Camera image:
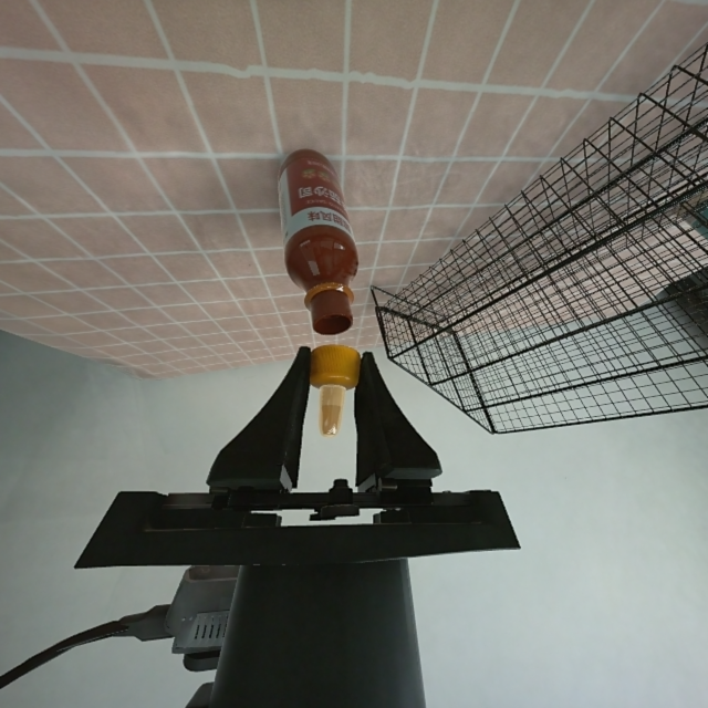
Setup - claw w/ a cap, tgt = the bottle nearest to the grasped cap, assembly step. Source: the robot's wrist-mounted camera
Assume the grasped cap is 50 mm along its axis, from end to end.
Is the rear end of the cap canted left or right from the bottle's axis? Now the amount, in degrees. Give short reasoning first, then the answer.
Leading end at [335, 355]
30 mm back along its center line: [332, 401]
If it were straight, that would be at [343, 401]
The difference has a component of 10.5 px left
At about 1.7 px/mm, that's 10.5 / 1.7 = 6.2 mm
Its rear end leans asin(6.2 / 30) = 12° that way, so its leading end points right
So: Left, 12°
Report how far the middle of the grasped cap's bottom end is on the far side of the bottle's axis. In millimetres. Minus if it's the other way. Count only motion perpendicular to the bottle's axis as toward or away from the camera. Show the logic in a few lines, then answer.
Leading end at [335, 355], bottle at [333, 325]
Gap along the axis ≈ 12.7 mm
Pushed straight on, it lands at [332, 338]
Its miss has a component of 12.3 px away from the camera
Scale that way ≈ 0.77 px/mm
Offset = 12.3 / 0.77 = 16.0 mm
So: 16.0
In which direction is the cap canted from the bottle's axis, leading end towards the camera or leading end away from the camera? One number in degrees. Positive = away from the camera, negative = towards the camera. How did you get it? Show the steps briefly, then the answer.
If it were straight, the cap would be seen about 67° from end-on
It's seen about 66° from end-on
Its rear end leans 67 - 66 = 1° towards the camera, so its leading end points away from the camera
So: 1
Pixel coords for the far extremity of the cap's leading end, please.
[337, 364]
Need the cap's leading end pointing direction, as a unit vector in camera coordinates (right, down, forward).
[0.02, -0.91, 0.41]
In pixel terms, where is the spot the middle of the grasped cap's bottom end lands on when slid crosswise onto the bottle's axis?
[336, 344]
